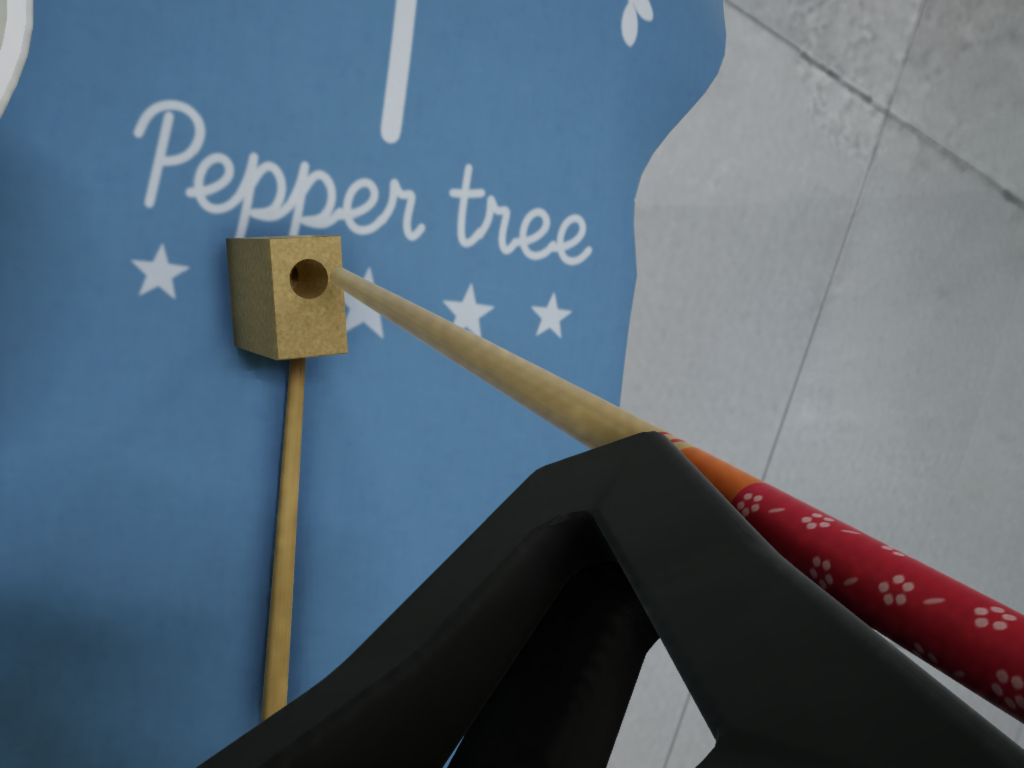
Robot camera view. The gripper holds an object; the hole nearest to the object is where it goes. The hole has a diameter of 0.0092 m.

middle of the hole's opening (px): x=309, y=279
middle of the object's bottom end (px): x=338, y=276
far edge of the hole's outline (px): x=328, y=280
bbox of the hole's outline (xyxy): [289, 259, 328, 298]
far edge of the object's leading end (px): x=348, y=277
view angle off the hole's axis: 18°
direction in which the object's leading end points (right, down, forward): [-0.37, -0.22, 0.90]
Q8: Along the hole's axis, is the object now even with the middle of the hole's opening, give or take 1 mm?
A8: no
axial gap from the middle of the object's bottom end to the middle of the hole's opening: 13.2 mm
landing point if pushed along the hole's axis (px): x=319, y=274
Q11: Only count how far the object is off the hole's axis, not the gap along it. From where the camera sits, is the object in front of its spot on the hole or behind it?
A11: behind
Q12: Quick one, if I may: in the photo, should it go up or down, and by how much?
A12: Down, 1.3 mm
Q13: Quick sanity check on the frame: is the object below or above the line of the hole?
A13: Above
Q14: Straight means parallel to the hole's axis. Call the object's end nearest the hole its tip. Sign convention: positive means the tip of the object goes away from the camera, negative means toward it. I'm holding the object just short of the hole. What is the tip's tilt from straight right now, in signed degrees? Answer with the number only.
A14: 6
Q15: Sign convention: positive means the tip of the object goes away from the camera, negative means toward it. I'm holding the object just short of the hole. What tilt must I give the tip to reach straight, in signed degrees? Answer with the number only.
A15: -6
